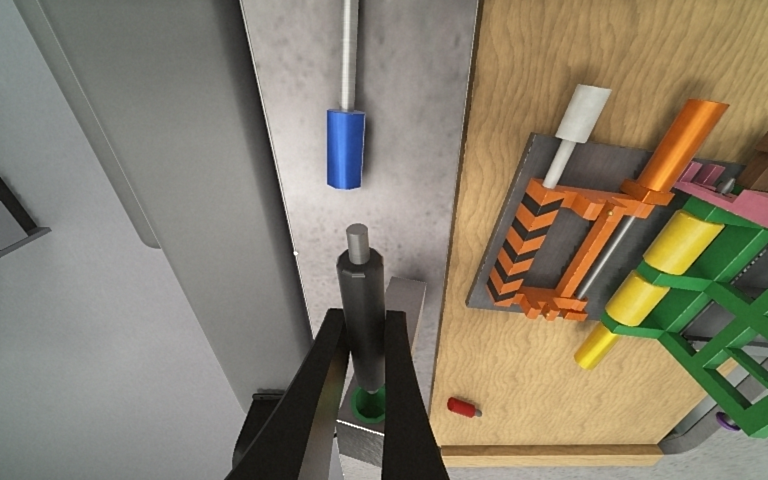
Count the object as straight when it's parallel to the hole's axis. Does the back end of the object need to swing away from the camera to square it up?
Yes
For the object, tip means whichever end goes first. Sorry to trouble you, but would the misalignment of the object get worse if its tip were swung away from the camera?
Yes
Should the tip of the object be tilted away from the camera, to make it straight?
No
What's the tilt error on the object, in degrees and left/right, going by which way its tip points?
3° right
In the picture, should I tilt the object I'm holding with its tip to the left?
Yes
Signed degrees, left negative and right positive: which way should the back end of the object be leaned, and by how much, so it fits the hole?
+3°
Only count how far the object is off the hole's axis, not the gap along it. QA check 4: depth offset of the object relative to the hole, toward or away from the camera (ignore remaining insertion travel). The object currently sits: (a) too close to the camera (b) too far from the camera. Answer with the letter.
a
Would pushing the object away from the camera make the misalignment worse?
No
